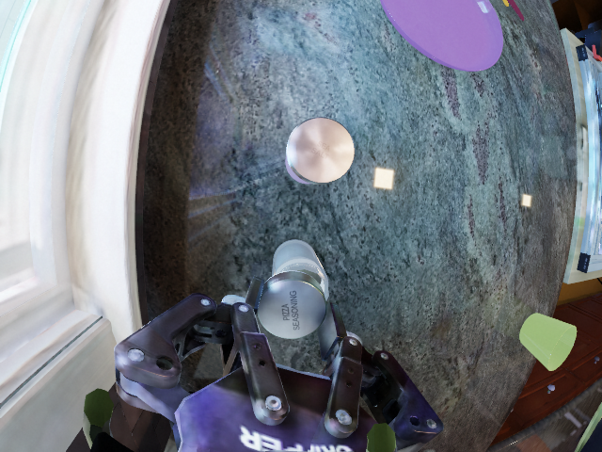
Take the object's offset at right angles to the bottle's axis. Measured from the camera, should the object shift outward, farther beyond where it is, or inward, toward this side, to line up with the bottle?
Inward
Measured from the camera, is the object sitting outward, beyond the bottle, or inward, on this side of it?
Outward
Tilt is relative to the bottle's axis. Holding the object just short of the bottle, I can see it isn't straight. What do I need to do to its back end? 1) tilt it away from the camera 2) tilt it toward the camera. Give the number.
2
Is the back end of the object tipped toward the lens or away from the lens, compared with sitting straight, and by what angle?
Away from the lens, 3.6°
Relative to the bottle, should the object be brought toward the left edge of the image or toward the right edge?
It should be brought toward the right edge.
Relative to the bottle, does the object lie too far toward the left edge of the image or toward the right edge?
It lies too far toward the left edge.
